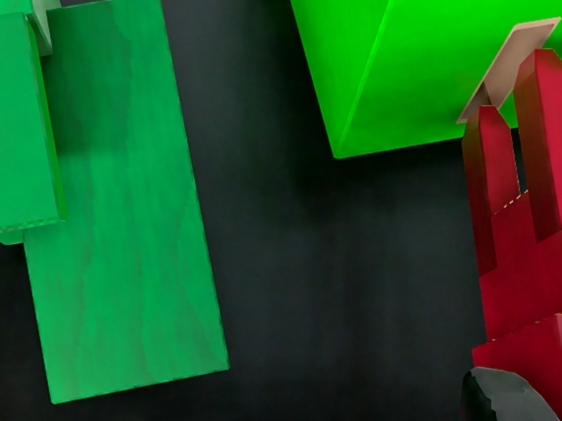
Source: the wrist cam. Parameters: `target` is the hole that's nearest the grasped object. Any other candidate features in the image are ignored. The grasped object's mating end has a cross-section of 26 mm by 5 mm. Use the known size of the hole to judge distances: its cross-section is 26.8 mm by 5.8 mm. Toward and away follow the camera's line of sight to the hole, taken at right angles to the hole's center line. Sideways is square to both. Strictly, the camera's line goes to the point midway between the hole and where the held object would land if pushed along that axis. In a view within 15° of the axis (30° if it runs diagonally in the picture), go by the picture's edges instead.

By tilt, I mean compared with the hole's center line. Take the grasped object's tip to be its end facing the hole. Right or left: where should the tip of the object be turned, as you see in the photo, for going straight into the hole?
left

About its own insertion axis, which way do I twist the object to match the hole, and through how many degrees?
Counterclockwise, through 5 degrees.
